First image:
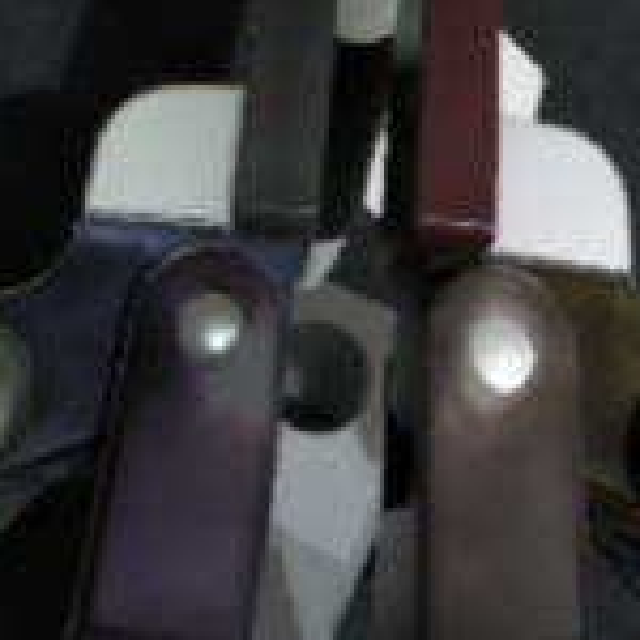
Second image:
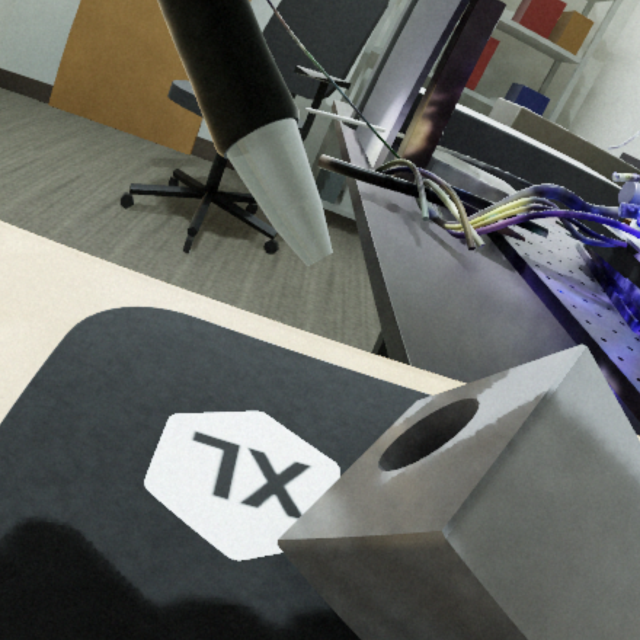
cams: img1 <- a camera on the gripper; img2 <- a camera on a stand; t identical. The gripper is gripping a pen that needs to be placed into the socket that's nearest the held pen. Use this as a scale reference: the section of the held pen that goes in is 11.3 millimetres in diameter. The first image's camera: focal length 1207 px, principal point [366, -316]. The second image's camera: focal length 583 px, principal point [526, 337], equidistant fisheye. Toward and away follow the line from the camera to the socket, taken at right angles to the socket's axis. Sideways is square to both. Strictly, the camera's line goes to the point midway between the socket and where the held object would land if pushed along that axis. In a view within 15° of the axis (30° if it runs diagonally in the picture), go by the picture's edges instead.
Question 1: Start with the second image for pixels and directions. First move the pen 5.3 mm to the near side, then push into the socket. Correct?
No. That move goes the wrong way. Swing the pen's rear end 4° left and 3° to the far side, pivoting on its leading end. Move the pen 5.3 mm to the far side. Then slide it straight in.
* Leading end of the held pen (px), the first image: [306, 275]
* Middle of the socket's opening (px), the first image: [316, 375]
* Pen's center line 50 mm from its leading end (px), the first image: [351, 36]
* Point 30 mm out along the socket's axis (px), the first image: [342, 247]
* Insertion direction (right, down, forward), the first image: [-0.14, 0.86, 0.49]
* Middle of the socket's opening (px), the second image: [427, 433]
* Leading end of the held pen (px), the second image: [320, 259]
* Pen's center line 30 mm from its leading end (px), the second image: [223, 51]
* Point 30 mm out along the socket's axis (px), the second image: [308, 247]
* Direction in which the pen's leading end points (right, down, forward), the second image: [0.42, 0.87, 0.26]
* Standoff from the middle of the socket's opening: 27.4 mm
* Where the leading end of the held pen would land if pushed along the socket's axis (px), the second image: [437, 440]
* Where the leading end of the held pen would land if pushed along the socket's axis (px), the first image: [284, 391]
